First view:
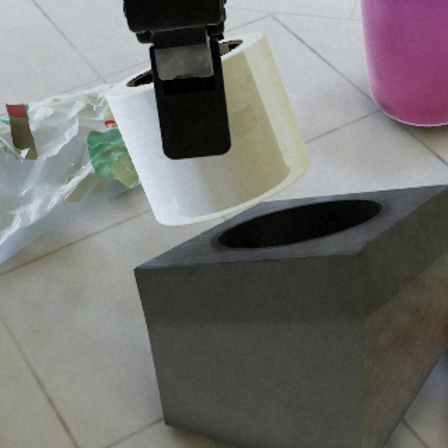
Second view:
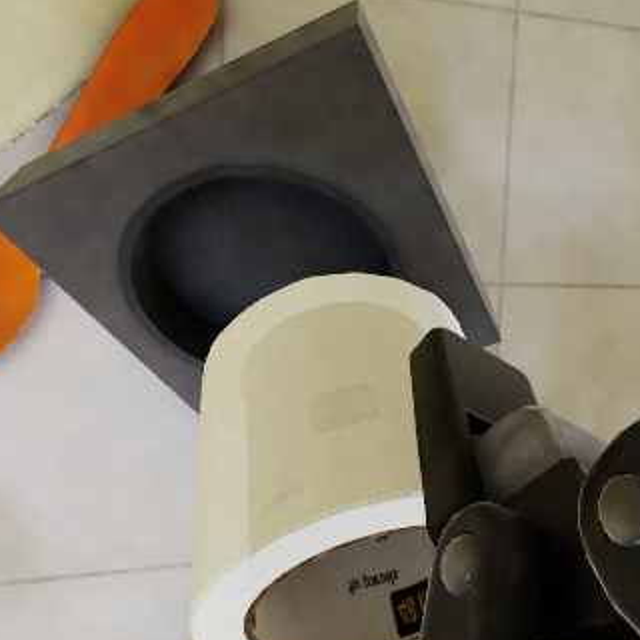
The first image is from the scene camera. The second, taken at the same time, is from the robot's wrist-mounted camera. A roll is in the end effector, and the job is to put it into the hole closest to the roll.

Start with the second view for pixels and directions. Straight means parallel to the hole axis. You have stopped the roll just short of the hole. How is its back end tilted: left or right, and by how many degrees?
Right, 10°
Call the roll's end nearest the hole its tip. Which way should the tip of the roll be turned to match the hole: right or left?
Right
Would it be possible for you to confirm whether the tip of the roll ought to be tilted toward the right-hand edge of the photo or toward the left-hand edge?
It ought to be tilted toward the right-hand edge.
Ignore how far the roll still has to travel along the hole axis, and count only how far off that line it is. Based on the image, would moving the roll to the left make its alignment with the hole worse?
No
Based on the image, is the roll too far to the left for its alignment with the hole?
No
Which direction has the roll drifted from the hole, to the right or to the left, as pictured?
It has drifted to the right.
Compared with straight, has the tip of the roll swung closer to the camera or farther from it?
farther
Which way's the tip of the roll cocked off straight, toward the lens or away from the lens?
Away
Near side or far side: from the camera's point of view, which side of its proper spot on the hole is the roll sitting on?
Far side
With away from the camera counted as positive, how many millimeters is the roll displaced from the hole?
8.3 mm
